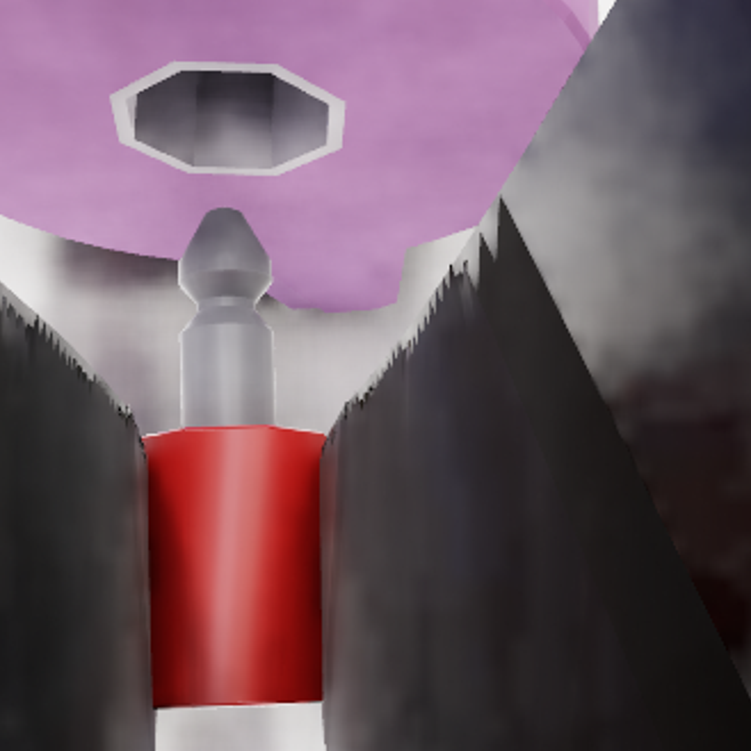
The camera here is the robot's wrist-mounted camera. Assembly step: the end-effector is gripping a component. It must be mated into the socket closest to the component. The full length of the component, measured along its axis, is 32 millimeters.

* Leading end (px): (223, 211)
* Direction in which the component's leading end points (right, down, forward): [-0.03, -0.98, 0.18]
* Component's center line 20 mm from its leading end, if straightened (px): (210, 511)
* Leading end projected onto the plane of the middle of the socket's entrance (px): (226, 150)
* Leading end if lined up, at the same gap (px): (226, 185)
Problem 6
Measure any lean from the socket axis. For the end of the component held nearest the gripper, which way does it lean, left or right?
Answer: right
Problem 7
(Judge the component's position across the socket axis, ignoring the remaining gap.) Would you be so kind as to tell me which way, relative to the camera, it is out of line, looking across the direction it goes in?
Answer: Away from the camera
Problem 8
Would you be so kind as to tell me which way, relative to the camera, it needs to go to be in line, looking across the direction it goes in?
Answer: Toward the camera
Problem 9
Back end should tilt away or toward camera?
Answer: toward
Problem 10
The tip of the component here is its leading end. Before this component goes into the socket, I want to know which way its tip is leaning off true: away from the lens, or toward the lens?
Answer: Toward the lens
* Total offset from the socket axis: 4 mm
